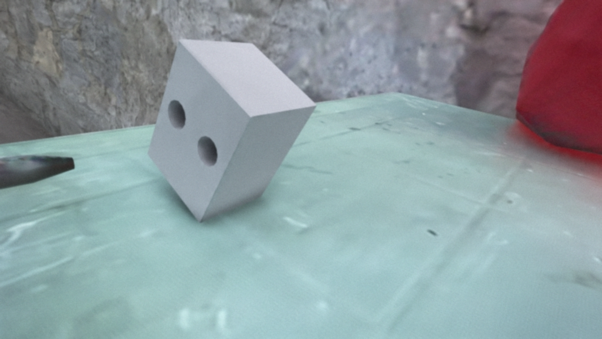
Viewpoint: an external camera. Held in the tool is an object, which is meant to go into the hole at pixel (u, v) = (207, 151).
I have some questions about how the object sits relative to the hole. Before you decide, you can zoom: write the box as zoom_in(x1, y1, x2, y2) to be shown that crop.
zoom_in(0, 20, 270, 290)
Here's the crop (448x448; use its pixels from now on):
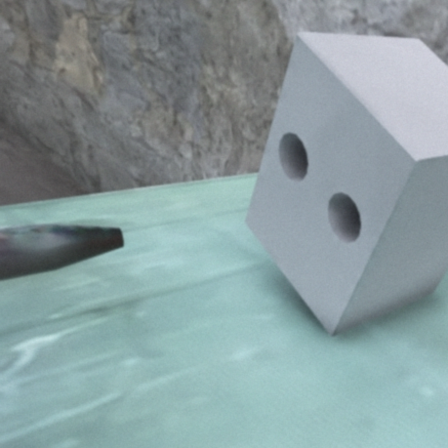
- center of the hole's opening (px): [344, 218]
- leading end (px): [120, 237]
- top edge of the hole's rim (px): [337, 192]
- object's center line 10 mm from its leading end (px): [30, 249]
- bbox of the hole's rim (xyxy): [327, 192, 361, 243]
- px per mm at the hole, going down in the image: 5.6
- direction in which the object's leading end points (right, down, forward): [0.69, -0.17, 0.71]
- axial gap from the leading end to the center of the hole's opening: 32 mm
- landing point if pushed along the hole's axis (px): [314, 198]
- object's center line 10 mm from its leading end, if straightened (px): [33, 254]
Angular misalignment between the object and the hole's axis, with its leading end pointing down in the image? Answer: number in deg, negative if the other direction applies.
+5
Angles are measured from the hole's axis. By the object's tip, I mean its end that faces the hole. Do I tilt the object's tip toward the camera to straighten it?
No.
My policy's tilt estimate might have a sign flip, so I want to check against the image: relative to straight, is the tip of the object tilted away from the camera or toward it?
The tip is tilted toward the camera.
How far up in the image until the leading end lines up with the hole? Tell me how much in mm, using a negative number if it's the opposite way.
-5
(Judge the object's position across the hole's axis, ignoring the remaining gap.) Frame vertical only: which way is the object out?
Toward the top
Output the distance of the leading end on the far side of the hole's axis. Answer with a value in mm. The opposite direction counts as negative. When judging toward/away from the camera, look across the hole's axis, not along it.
+7
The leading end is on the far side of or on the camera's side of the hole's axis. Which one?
far side
